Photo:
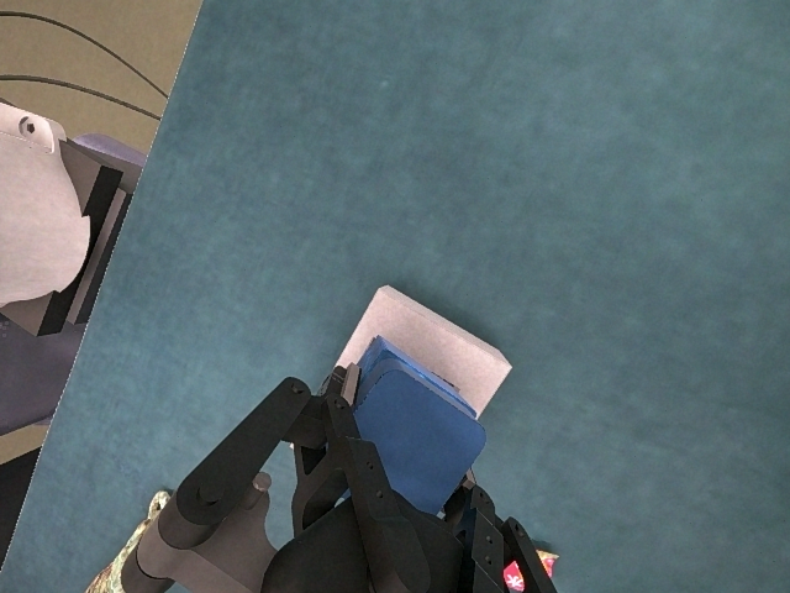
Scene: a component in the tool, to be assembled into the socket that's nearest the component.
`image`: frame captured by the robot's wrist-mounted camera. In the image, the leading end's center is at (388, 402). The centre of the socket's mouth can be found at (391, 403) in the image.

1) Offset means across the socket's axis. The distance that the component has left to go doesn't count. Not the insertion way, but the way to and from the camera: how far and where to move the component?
7.8 mm farther from the camera
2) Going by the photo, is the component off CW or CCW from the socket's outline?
It's off 7° CW.
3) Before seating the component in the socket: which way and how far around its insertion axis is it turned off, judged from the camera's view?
clockwise 7°
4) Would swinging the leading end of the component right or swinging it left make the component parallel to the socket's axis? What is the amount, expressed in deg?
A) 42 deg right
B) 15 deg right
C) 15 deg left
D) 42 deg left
B
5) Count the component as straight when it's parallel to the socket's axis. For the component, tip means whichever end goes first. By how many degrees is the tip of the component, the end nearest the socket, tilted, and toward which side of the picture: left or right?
15° to the left
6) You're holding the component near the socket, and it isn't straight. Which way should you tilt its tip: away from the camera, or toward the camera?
toward
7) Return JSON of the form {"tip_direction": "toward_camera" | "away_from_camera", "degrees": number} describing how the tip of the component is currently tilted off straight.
{"tip_direction": "away_from_camera", "degrees": 7}
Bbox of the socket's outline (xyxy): [327, 336, 460, 468]
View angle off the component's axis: 24 deg
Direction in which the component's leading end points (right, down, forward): [-0.15, -0.06, 0.99]
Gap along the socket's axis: 15.7 mm
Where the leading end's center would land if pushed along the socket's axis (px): (391, 391)
